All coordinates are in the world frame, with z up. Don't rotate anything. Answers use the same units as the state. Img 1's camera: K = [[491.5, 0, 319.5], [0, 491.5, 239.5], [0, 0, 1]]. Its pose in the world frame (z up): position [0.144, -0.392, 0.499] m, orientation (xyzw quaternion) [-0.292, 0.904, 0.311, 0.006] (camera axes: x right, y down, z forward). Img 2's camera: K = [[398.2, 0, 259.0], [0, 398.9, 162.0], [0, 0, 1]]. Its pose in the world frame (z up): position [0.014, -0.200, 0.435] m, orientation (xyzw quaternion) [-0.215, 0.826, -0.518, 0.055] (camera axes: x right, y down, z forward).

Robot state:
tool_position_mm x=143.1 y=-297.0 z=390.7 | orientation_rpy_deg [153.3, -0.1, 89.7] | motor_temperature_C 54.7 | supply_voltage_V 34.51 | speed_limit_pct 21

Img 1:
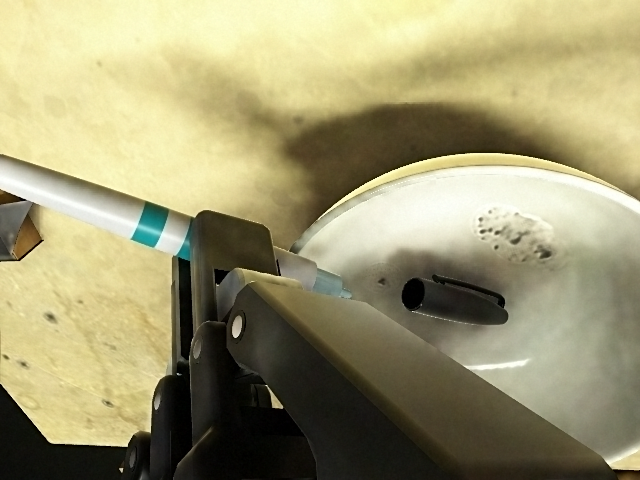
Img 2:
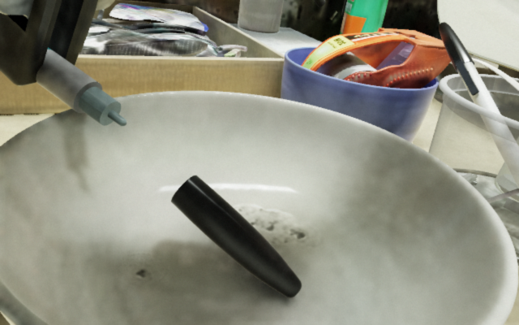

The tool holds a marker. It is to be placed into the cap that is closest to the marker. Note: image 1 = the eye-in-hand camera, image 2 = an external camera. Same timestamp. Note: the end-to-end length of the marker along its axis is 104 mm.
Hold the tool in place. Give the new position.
x=143.1 y=-297.0 z=390.7
